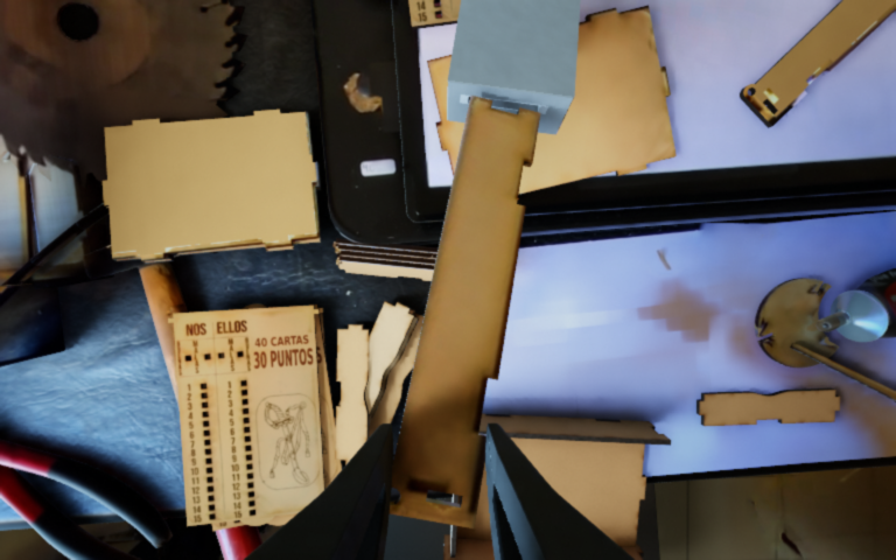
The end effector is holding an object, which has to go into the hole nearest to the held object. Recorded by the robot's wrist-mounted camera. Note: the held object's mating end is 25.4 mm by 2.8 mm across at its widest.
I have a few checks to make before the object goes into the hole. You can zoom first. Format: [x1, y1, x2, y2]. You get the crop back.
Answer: [290, 0, 670, 380]
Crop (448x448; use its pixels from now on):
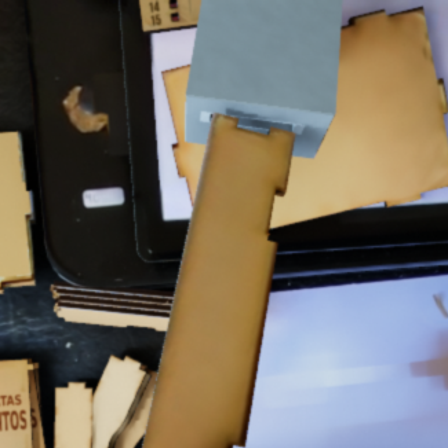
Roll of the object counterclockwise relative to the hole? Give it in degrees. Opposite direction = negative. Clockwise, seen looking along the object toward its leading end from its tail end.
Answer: -6
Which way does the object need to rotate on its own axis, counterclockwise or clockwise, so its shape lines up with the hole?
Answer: counterclockwise
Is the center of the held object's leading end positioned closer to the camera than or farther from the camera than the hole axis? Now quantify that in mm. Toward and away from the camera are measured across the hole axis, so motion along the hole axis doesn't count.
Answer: closer, 3 mm
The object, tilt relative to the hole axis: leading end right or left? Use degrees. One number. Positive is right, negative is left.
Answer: 3
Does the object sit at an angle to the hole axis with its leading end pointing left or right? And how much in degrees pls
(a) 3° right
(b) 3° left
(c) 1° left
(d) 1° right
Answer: a
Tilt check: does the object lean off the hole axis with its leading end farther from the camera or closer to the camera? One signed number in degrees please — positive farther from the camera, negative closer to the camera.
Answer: -2
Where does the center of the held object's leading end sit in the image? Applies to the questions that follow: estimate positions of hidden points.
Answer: (253, 125)
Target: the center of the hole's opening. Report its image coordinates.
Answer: (251, 123)
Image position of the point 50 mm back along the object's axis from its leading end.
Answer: (224, 280)
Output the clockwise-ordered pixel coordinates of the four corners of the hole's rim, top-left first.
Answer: (210, 113), (294, 124), (292, 132), (209, 121)
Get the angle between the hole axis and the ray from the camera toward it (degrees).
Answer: 49°
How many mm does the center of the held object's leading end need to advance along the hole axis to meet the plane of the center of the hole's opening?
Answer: 4 mm
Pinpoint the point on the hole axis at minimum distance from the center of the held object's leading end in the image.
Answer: (250, 133)
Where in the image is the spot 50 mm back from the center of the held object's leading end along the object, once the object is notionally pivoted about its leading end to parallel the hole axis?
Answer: (235, 280)
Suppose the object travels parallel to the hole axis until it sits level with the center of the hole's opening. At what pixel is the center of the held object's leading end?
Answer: (254, 115)
